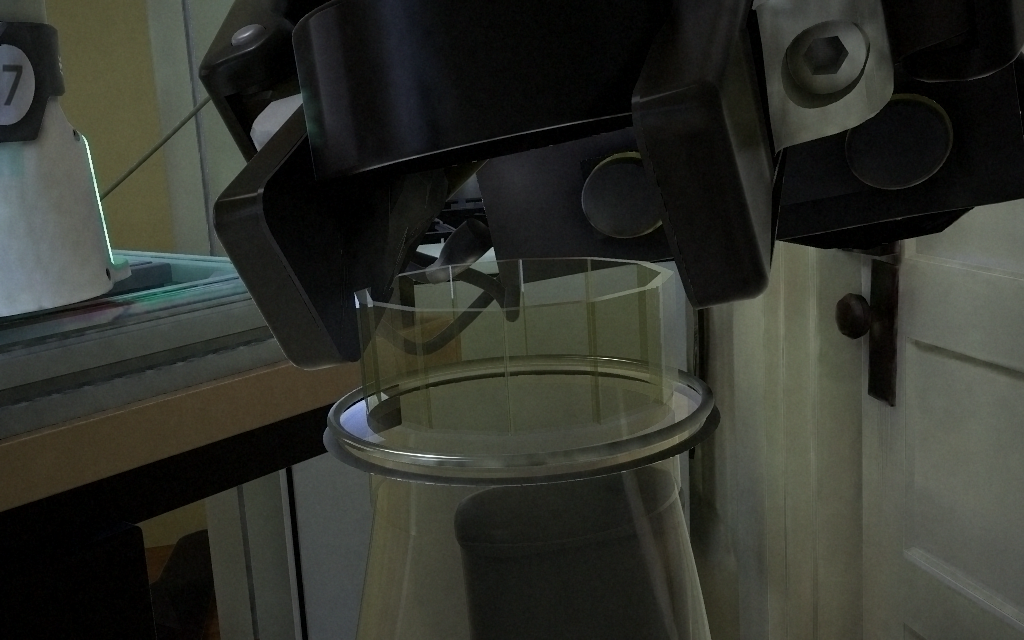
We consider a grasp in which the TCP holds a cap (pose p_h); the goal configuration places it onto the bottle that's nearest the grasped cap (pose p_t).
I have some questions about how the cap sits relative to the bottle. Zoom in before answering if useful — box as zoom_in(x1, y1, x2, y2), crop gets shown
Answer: zoom_in(260, 0, 820, 560)
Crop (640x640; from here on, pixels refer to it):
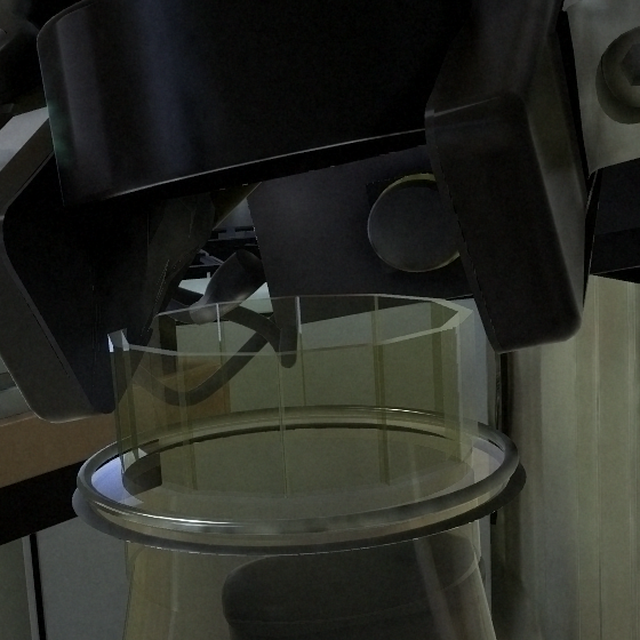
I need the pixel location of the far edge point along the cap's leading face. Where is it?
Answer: (285, 177)
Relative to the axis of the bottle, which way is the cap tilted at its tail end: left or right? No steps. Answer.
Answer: left
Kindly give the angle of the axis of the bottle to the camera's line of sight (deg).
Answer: 81
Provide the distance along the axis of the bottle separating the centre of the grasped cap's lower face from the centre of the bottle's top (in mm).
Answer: 14.2
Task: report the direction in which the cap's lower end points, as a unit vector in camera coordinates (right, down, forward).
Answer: [0.21, 0.97, 0.11]
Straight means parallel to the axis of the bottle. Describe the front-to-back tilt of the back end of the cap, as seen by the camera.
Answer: Leaning away from the camera
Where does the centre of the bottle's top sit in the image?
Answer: (288, 320)
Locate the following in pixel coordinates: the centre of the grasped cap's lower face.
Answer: (282, 169)
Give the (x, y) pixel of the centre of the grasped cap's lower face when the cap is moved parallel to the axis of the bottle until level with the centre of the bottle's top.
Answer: (291, 320)
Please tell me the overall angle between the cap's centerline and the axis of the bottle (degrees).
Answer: 10
